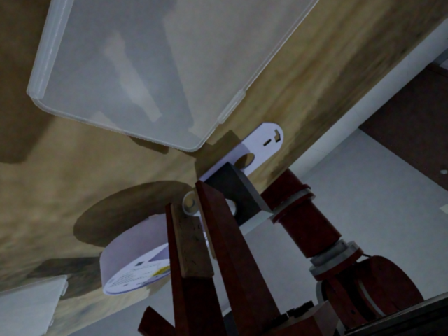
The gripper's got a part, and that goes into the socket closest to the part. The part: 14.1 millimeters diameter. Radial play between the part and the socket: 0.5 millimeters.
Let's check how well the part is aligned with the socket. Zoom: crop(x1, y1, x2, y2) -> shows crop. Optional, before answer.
crop(190, 170, 290, 270)
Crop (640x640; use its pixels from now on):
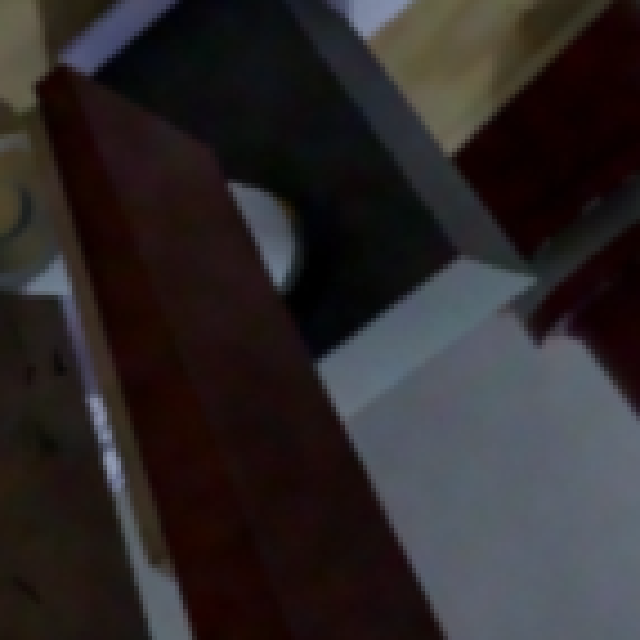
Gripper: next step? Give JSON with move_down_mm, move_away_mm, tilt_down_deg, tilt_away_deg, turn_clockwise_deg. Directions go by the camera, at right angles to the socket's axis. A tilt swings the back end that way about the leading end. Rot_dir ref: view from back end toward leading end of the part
{"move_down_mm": 2.8, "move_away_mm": -0.4, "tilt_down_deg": -2, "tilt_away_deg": -1, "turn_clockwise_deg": 0}
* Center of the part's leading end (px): (255, 247)
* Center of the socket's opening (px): (269, 274)
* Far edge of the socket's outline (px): (217, 263)
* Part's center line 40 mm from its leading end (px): (64, 219)
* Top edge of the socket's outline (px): (279, 214)
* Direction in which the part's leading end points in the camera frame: [0.48, 0.26, 0.84]
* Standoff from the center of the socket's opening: 4 mm
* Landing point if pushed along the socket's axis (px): (270, 251)
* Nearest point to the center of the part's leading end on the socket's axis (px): (254, 271)
